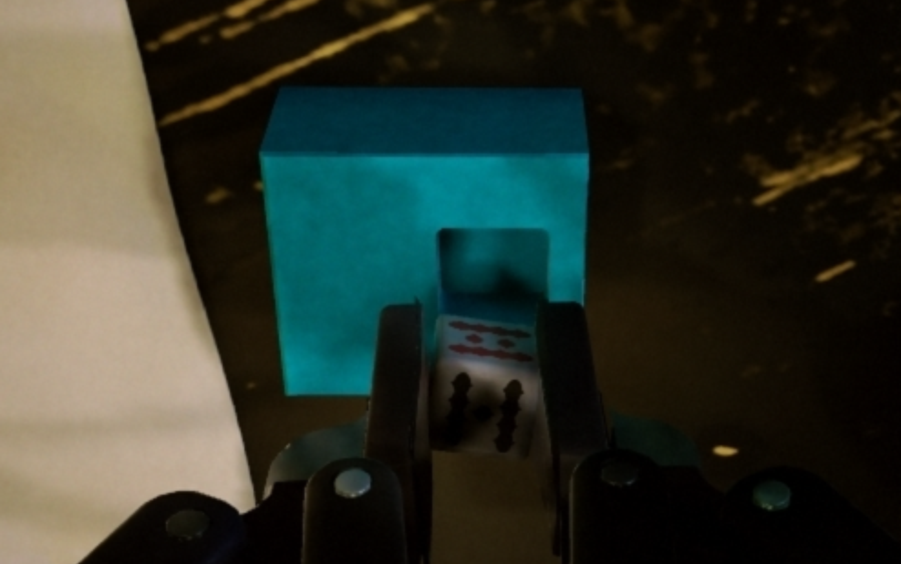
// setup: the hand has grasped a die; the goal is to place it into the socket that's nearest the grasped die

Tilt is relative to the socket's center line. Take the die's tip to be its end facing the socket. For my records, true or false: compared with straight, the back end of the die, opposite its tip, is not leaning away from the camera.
True

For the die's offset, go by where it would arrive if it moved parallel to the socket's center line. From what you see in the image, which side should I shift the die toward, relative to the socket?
The right

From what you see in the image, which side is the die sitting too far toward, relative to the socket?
The left

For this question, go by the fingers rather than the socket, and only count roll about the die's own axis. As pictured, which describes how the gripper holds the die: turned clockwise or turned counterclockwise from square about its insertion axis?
It's held turned clockwise from square.

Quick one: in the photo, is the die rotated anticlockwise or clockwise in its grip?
It's rotated clockwise in its grip.

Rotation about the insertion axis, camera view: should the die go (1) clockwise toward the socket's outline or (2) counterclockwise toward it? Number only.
2

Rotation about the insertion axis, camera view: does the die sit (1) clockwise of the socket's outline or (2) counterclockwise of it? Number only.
1

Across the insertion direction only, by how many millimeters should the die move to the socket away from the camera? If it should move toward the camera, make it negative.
-9 mm

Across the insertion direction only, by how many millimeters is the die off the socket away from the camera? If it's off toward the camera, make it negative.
+9 mm
